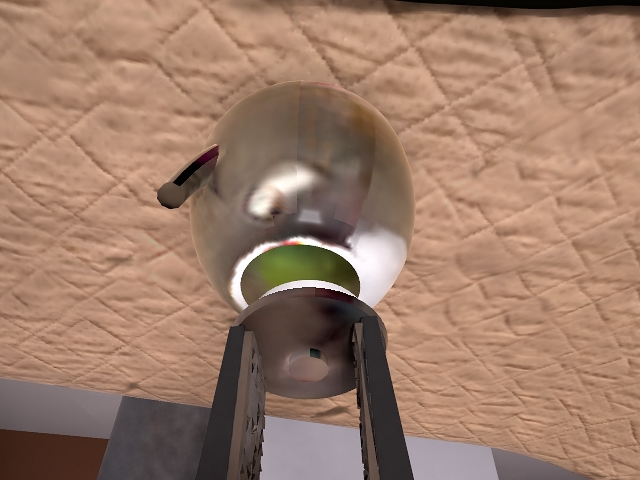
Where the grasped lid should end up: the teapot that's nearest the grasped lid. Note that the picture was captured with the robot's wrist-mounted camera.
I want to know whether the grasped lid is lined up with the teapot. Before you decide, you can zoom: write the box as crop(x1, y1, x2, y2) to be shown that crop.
crop(140, 170, 410, 440)
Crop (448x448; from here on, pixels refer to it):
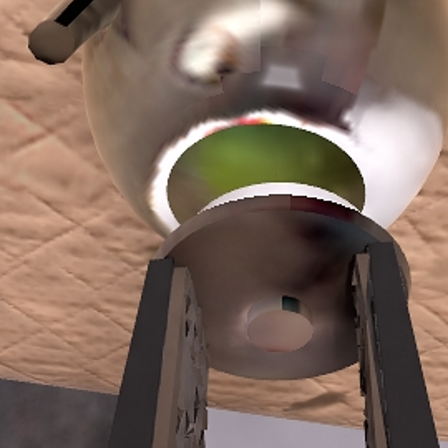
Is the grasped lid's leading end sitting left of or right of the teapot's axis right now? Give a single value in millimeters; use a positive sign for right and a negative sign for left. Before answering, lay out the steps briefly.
Leading end at (279,254), teapot at (266,196)
Gap along the axis ≈ 17.4 mm
Pushed straight in, it lands at (281,185)
Its miss has a component of 14.4 px right
Scale that way ≈ 5.06 px/mm
Offset = 14.4 / 5.06 = 2.8 mm
Final answer: 2.8
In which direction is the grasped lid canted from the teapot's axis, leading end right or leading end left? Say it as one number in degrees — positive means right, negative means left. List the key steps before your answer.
Leading end at (279,254)
10 mm back along its center line: (279,297)
If it were straight, that would be at (278,299)
The difference has a component of 0.9 px right
At about 5.78 px/mm, that's 0.9 / 5.78 = 0.2 mm
Its back end leans asin(0.2 / 10) = 1° that way, so its leading end points left
Final answer: -1
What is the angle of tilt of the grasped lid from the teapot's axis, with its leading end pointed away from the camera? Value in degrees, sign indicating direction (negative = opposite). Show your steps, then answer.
Leading end at (279,254)
10 mm back along its center line: (279,297)
If it were straight, that would be at (278,299)
The difference has a component of 2.3 px toward the camera
At about 3.53 px/mm, that's 2.3 / 3.53 = 0.7 mm
Its back end leans asin(0.7 / 10) = 4° that way, so its leading end points away from the camera
Final answer: 4
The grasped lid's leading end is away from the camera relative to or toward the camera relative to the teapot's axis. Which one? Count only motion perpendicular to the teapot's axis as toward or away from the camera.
toward
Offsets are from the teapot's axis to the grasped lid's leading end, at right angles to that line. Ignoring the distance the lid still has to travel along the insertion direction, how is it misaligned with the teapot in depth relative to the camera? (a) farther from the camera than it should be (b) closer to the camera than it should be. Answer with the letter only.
b
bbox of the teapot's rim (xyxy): [166, 122, 366, 260]
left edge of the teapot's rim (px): (165,194)
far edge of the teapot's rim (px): (264,260)
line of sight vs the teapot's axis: 47 degrees
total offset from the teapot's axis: 4.4 mm
